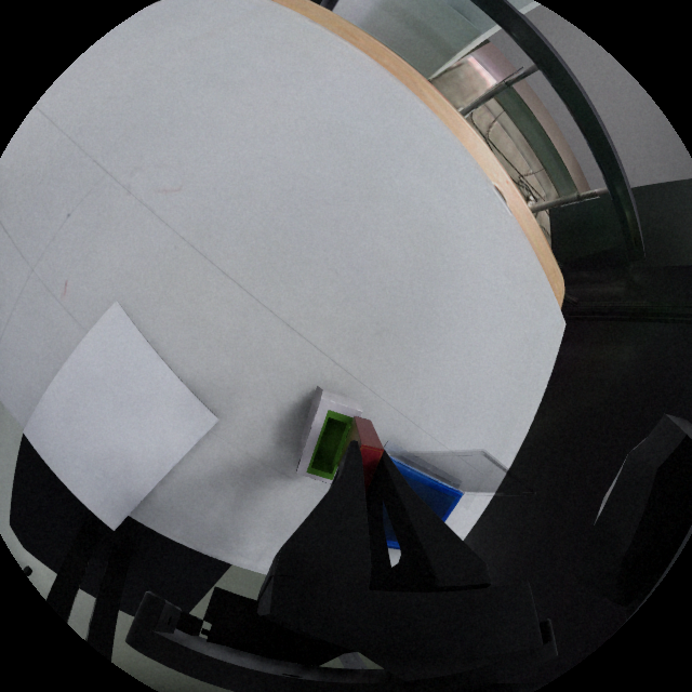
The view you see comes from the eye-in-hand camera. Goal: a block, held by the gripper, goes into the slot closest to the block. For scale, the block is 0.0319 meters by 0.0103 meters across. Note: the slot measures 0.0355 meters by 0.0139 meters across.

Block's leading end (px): (353, 441)
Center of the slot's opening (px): (330, 446)
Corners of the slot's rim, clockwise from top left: (328, 417), (350, 424), (332, 474), (310, 467)
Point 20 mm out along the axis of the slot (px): (329, 460)
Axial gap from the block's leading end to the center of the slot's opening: 5 mm
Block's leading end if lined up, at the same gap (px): (330, 449)
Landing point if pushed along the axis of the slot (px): (353, 439)
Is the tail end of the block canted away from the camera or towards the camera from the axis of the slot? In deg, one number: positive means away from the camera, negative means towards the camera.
+1
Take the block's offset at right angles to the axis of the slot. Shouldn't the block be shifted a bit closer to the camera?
No
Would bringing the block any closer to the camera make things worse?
Yes
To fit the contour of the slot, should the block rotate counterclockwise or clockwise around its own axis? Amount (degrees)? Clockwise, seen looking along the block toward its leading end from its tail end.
Clockwise, 2°
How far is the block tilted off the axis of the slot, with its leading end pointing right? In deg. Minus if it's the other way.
-1
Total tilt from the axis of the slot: 1°
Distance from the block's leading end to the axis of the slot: 15 mm
